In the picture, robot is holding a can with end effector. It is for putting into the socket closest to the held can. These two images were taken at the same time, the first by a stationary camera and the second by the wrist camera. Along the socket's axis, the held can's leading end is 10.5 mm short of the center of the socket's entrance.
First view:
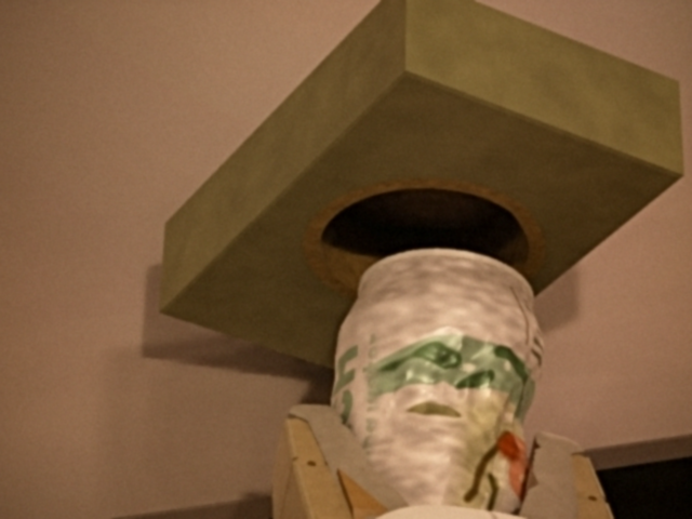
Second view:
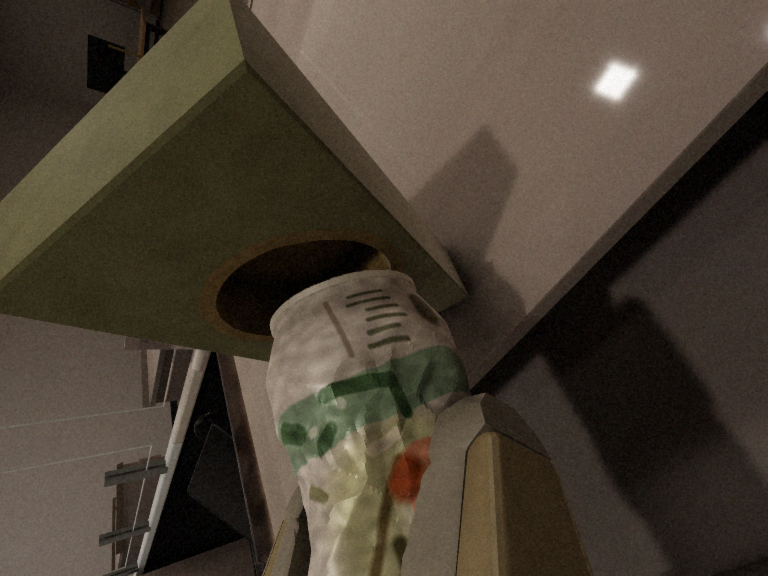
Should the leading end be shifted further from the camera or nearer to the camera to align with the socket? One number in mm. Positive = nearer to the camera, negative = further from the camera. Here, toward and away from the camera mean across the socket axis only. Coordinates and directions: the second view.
-1.2

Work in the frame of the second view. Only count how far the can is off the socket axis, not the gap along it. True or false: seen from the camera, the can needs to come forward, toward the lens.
False

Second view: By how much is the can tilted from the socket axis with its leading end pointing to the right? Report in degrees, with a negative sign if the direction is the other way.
0

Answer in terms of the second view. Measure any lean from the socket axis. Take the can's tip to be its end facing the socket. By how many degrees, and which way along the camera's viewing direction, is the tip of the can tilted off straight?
4° toward the camera

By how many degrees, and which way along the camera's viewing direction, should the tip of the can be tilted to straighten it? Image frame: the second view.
4° away from the camera
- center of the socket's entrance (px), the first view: (425, 248)
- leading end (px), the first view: (446, 292)
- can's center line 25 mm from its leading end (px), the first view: (440, 362)
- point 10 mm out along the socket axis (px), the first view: (425, 275)
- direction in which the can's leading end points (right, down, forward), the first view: [0.08, -0.86, 0.51]
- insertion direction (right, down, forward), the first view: [0.02, -0.84, 0.55]
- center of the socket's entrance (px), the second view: (309, 294)
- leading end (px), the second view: (344, 308)
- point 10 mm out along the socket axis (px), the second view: (315, 317)
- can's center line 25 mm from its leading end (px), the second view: (365, 372)
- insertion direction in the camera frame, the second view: [-0.32, -0.83, 0.47]
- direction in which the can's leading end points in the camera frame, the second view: [-0.32, -0.86, 0.40]
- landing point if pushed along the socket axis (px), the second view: (337, 285)
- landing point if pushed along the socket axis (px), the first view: (446, 264)

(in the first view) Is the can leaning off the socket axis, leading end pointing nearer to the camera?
yes

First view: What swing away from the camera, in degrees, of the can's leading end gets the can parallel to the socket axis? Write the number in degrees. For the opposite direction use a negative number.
3
